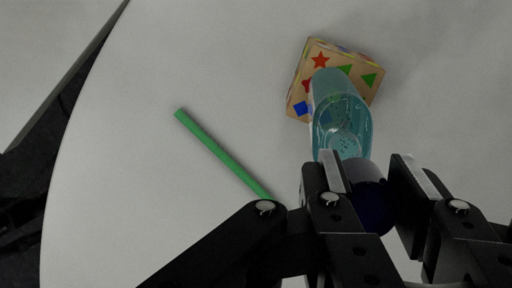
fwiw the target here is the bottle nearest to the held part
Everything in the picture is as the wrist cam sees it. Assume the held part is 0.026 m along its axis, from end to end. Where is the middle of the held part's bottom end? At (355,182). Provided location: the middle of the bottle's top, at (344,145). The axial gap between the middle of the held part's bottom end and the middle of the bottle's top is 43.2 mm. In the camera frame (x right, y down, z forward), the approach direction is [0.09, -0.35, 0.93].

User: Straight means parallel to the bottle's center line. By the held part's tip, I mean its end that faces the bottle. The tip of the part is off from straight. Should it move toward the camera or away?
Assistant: toward

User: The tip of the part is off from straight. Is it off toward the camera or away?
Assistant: away

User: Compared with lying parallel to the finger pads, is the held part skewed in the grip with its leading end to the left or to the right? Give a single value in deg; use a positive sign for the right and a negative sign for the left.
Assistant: 2

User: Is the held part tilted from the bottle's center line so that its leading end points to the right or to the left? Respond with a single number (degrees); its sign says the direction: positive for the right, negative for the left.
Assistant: -1
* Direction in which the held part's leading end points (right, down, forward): [0.08, -0.31, 0.95]
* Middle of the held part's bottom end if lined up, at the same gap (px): (355,182)
